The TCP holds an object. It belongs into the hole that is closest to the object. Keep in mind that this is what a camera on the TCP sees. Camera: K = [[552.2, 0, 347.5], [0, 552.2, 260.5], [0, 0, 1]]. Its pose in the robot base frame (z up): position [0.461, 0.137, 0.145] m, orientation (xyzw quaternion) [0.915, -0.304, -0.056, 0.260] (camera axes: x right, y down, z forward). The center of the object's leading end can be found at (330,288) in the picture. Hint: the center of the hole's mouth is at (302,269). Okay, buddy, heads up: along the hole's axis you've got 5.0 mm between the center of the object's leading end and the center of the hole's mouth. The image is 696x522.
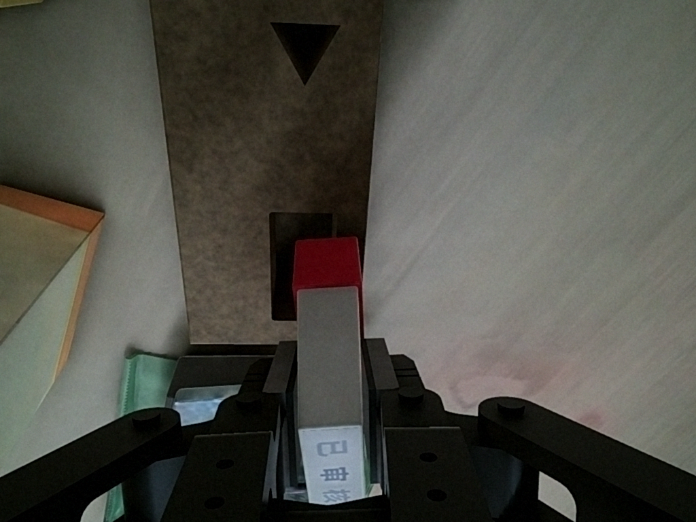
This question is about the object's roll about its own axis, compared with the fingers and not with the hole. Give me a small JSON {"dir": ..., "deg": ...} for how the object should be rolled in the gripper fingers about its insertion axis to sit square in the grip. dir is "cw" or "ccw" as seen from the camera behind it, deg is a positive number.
{"dir": "cw", "deg": 1.8}

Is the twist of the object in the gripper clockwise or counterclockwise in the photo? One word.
counterclockwise

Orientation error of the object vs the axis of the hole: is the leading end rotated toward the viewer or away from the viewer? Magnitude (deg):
toward, 4.7 degrees

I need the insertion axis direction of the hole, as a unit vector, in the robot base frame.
[0.00, 0.00, -1.00]

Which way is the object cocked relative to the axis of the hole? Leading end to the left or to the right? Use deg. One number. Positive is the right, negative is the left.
0.8

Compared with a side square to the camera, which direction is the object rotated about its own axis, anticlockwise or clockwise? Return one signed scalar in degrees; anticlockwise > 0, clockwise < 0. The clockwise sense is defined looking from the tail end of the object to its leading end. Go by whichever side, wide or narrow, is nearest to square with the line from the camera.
2.5

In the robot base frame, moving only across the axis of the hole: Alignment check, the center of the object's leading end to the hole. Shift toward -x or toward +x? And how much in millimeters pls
-x, 4.5 mm

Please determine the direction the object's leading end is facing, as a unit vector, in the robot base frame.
[0.06, 0.06, -1.00]

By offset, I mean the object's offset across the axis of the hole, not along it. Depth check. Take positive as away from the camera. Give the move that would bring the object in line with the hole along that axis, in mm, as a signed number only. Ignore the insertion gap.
-3.9

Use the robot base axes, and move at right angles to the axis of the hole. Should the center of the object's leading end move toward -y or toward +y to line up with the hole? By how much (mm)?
+y, 8.2 mm

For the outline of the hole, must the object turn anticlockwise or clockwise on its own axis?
clockwise

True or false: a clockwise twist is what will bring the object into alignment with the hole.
True

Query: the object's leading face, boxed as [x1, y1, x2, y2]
[295, 236, 361, 334]

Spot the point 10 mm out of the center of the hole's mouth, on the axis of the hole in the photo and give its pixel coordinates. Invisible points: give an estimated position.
(302,287)

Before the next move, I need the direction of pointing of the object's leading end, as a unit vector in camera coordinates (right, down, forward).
[-0.04, -0.58, 0.81]

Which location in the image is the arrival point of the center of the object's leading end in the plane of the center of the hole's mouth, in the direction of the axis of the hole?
(329,279)
